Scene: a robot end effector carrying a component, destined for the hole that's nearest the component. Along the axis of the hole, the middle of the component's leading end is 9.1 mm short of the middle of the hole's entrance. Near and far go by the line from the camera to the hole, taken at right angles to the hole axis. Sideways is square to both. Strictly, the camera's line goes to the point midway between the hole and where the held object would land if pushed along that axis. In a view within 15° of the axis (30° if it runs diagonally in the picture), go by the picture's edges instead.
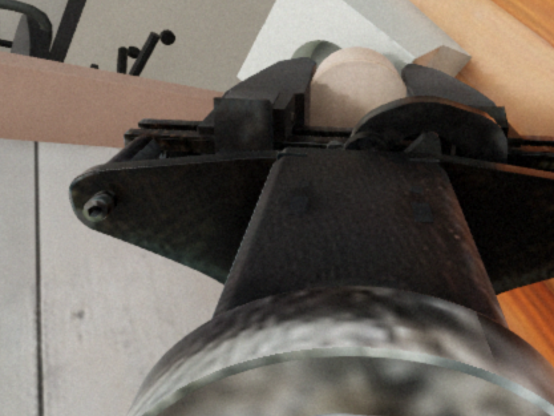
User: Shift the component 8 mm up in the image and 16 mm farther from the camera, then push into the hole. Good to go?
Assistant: Not yet. Tilt the component's back end 9 degrees up in the image and 24 degrees farther from the camera, pivoting on its leading end. Then make that move, and push it straight in.
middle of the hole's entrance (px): (321, 81)
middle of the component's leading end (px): (356, 91)
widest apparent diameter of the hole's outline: 83 px
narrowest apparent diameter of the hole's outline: 70 px
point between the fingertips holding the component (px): (356, 95)
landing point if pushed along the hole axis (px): (367, 85)
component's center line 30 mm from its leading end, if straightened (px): (308, 115)
